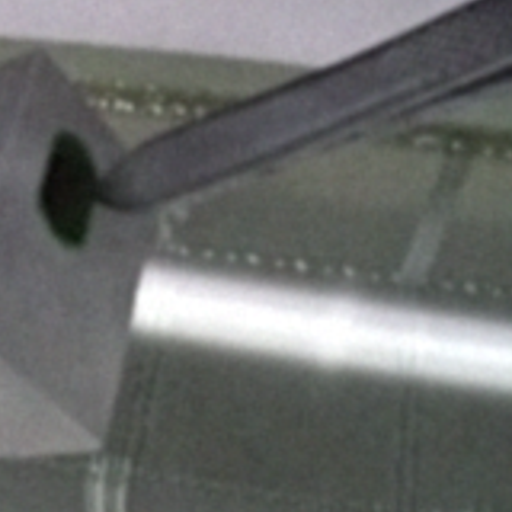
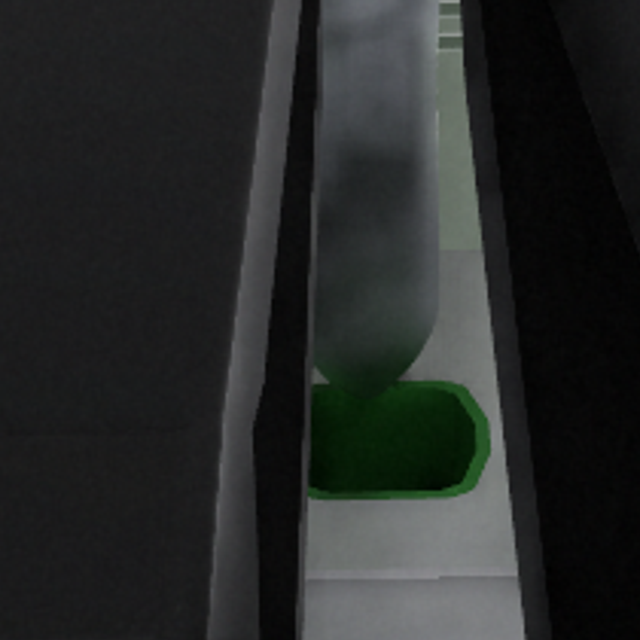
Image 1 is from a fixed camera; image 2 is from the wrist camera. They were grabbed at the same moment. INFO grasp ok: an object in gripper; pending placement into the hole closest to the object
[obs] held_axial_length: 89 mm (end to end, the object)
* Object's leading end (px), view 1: [97, 196]
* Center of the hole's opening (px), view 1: [69, 188]
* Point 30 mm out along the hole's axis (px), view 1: [381, 93]
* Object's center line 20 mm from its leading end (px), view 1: [285, 126]
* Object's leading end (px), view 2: [366, 386]
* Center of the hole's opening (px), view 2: [380, 439]
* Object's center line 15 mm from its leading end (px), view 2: [366, 218]
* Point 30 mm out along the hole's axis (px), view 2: [382, 46]
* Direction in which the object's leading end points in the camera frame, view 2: [0.01, 0.76, 0.65]
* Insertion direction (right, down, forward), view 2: [0.01, 0.81, 0.59]
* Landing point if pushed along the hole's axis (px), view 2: [366, 401]
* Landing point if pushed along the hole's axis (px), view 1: [86, 199]
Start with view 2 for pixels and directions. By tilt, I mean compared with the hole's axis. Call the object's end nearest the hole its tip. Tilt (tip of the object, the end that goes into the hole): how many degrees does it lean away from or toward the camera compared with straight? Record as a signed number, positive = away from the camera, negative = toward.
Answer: 5°
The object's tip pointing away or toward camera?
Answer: away
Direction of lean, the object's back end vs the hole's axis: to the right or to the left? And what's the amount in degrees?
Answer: 0°
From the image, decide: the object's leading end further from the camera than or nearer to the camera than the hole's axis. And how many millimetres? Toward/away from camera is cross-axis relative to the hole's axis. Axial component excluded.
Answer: 2.5 mm further
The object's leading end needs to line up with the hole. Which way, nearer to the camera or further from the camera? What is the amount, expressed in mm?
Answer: 2.5 mm nearer
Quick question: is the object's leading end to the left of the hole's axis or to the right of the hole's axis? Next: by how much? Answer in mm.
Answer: 0.7 mm left
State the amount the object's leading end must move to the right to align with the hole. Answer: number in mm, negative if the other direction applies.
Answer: 0.7
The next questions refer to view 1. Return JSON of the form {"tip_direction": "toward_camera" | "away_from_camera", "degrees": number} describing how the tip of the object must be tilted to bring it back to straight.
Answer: {"tip_direction": "toward_camera", "degrees": 3}
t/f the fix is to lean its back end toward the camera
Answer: false
